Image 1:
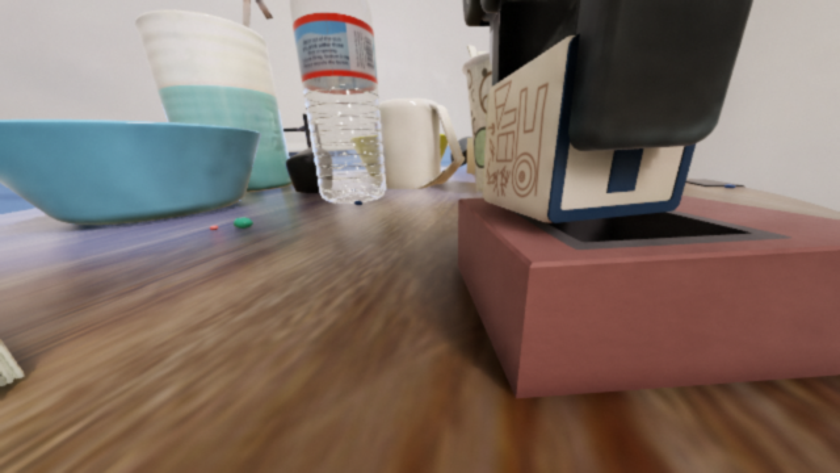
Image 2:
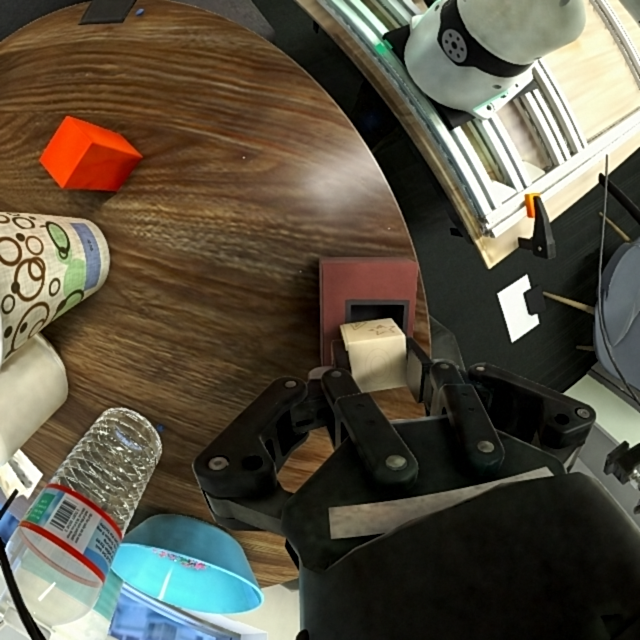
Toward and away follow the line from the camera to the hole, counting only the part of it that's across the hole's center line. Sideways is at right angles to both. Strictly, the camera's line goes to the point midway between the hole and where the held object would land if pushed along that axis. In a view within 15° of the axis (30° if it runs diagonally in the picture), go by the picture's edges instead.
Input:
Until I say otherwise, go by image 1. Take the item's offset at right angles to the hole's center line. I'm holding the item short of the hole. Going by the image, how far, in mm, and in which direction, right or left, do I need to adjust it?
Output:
9.2 mm, right
